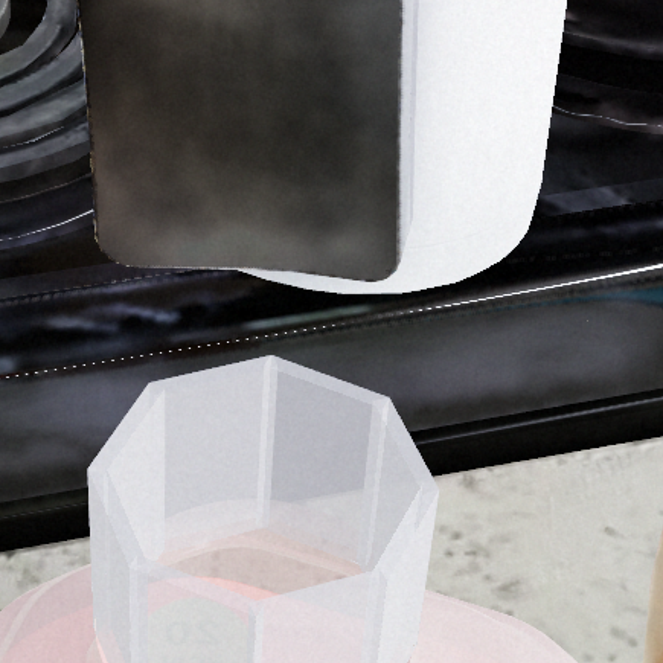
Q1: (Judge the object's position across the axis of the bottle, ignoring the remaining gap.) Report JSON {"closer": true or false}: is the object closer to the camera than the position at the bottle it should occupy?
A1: {"closer": false}

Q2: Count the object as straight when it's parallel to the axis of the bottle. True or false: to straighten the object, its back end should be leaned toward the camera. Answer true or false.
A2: true

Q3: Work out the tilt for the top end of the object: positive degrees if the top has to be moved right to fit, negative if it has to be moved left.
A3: -4.1°

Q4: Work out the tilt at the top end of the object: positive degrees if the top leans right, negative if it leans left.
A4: +4.1°

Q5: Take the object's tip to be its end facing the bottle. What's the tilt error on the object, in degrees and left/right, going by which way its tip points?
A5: 4.1° left

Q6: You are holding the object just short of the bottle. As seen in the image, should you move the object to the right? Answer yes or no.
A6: No

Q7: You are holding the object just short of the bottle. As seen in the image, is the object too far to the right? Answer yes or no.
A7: Yes

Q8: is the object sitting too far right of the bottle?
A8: yes
